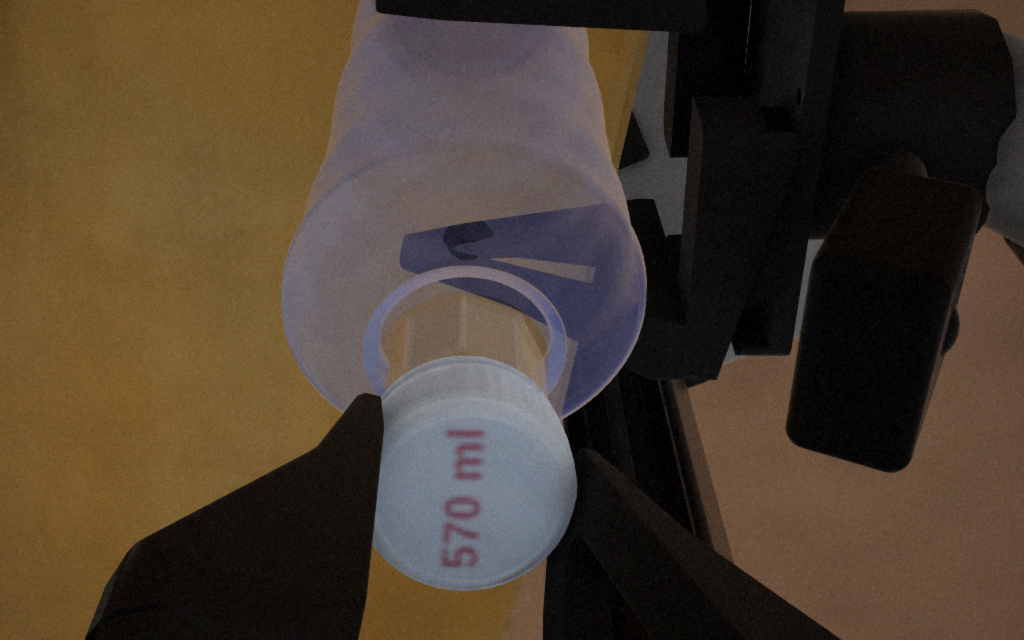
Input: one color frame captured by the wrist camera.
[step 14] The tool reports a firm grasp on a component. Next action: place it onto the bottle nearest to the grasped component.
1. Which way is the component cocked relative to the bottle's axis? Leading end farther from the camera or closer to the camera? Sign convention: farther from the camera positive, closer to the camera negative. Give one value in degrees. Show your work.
If it were straight, the component would be seen about 40° from end-on
It's seen about 27° from end-on
Its rear end leans 40 - 27 = 13° closer to the camera, so its leading end points farther from the camera
Final answer: +13
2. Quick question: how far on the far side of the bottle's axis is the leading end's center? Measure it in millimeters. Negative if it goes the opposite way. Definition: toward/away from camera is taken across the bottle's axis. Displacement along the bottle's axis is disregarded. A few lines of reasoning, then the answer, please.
Leading end at [463, 444], bottle at [465, 412]
Gap along the axis ≈ 6.2 mm
Pushed straight on, it lands at [463, 420]
Its miss has a component of 8.3 px farther from the camera
Scale that way ≈ 4.64 px/mm
Offset = 8.3 / 4.64 = 1.8 mm
Final answer: +1.8
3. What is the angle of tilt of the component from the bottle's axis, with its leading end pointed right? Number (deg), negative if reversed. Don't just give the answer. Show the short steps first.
Leading end at [463, 444]
10 mm back along its center line: [465, 473]
If it were straight, that would be at [462, 486]
The difference has a component of 3.1 px right
At about 6.44 px/mm, that's 3.1 / 6.44 = 0.5 mm
Its rear end leans asin(0.5 / 10) = 3° that way, so its leading end points left
Final answer: -3
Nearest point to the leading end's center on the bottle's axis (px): [464, 436]
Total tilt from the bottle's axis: 14°
